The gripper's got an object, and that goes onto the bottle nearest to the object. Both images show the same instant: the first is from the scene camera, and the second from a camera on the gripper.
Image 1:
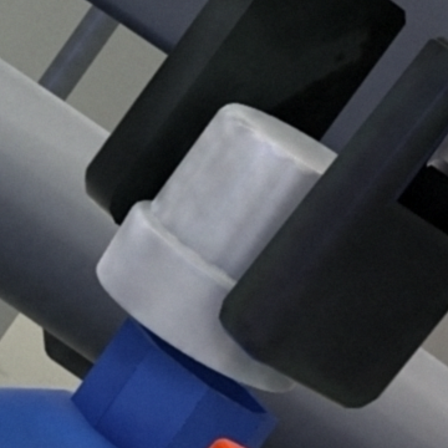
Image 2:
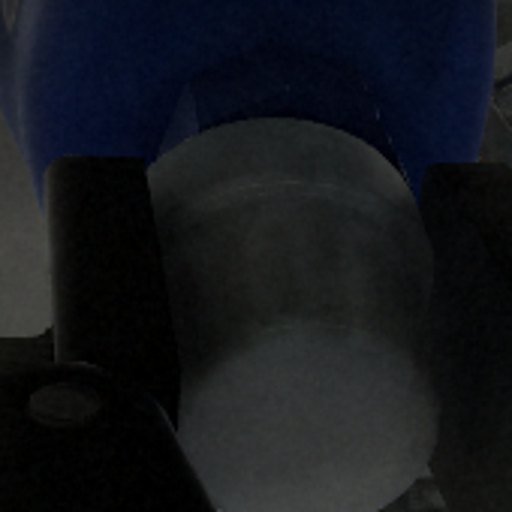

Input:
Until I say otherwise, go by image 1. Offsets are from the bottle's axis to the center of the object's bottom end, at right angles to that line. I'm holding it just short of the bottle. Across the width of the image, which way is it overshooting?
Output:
To the left.
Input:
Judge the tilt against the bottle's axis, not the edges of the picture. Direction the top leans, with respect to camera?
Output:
Toward the camera.
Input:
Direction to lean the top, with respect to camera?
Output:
Away from the camera.
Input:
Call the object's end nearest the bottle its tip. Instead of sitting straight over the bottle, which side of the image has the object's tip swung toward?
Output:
Right
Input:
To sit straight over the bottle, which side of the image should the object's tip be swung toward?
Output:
Left
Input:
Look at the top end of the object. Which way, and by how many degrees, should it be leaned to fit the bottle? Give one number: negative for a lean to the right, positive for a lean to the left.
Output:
-3°
